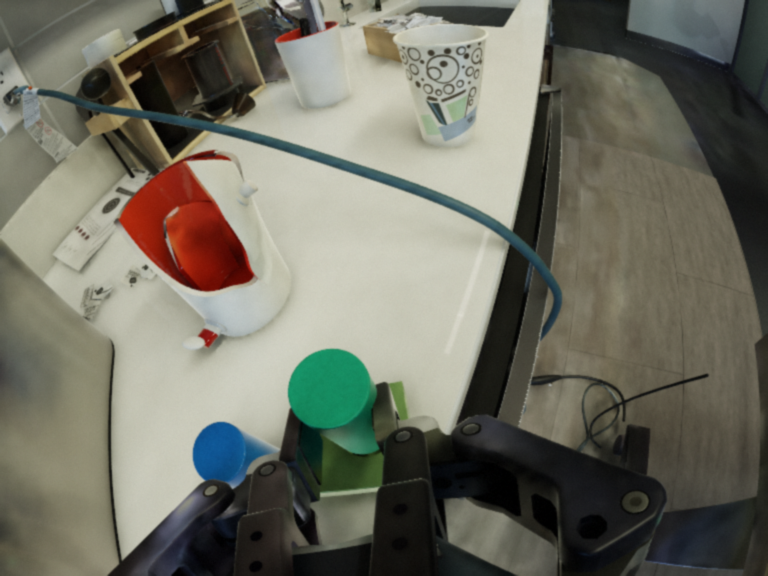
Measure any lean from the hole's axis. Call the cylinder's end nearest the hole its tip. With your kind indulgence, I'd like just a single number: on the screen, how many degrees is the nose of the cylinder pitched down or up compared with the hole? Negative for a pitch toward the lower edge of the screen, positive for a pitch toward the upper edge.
+1.9°
